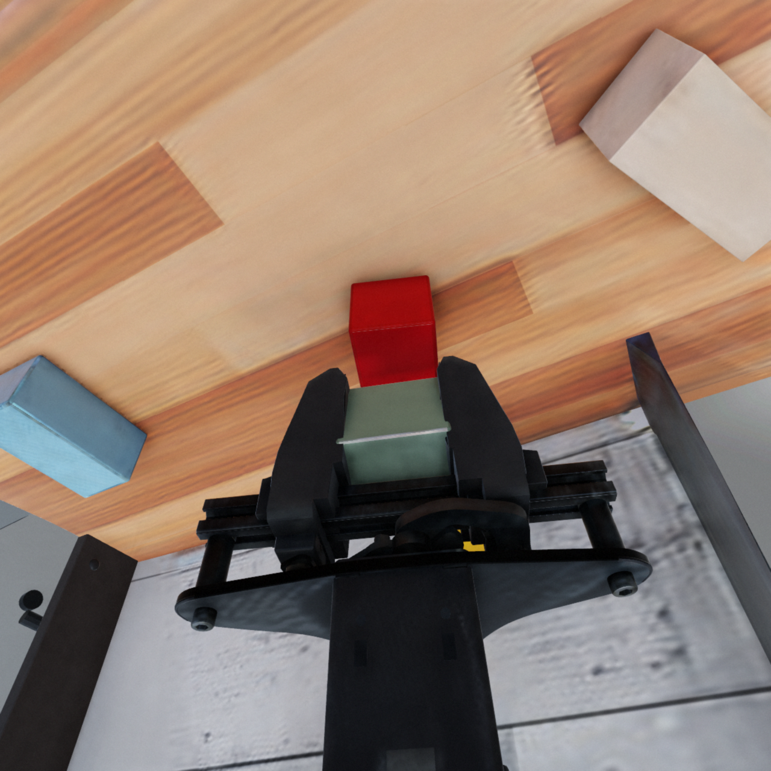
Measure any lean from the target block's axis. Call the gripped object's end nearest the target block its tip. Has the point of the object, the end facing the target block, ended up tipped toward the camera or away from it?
Away from it
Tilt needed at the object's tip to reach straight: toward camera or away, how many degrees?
Toward, 16°
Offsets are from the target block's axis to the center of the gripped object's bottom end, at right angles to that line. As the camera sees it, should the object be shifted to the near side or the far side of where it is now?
the far side
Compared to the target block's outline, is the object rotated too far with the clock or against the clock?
against
